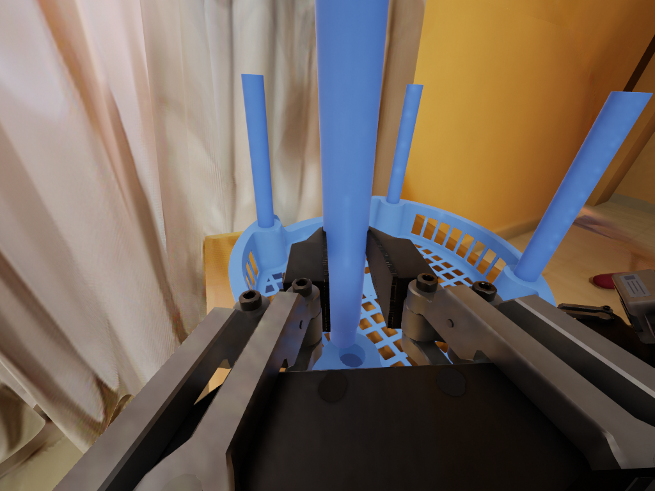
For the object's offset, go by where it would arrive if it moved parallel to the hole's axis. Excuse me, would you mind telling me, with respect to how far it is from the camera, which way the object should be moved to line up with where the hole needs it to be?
Nearer the camera
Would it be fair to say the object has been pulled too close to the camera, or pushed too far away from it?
pushed
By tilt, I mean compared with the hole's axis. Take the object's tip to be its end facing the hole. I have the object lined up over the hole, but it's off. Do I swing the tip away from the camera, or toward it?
Toward the camera.
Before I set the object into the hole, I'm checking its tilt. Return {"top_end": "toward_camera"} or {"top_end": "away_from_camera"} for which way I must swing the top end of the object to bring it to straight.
{"top_end": "away_from_camera"}
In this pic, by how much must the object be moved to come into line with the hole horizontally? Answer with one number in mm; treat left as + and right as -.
-7.8 mm
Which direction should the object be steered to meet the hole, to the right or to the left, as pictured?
It should be steered to the right.
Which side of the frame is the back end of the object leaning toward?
Left
